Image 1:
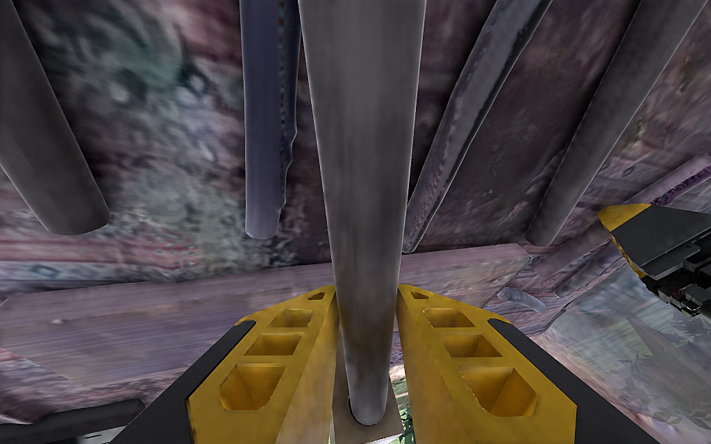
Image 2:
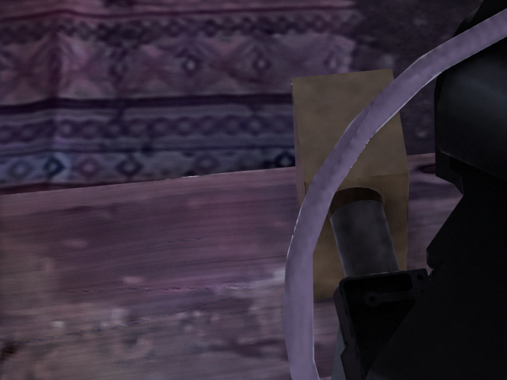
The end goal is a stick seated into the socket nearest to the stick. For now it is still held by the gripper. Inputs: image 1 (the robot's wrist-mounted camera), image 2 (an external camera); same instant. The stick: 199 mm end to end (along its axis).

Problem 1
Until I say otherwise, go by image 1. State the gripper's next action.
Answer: Swing the stick's rear end 9° right and 6° toward the bottom of the picture, pivoting on its leading end. Move the stick 2 mm toward the top of the picture. Then push it straight in.
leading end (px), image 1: (368, 402)
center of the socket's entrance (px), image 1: (366, 401)
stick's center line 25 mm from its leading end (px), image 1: (367, 386)
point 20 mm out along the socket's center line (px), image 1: (371, 393)
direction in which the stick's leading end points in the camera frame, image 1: [0.04, 0.84, 0.54]
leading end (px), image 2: (356, 213)
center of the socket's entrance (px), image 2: (353, 204)
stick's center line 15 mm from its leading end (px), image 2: (365, 244)
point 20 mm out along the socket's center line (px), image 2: (359, 242)
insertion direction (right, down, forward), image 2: [-0.09, -0.80, 0.60]
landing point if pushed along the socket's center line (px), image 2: (354, 202)
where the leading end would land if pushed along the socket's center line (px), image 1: (366, 404)

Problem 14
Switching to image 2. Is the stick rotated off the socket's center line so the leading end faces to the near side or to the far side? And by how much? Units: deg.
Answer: near side, 8°

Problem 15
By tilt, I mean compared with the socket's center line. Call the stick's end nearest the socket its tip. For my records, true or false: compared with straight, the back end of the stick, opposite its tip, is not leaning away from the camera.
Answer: False

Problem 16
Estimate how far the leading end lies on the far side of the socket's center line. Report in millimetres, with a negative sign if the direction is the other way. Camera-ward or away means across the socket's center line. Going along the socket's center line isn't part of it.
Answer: -2

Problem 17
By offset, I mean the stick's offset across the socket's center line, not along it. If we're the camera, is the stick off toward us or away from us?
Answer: toward us
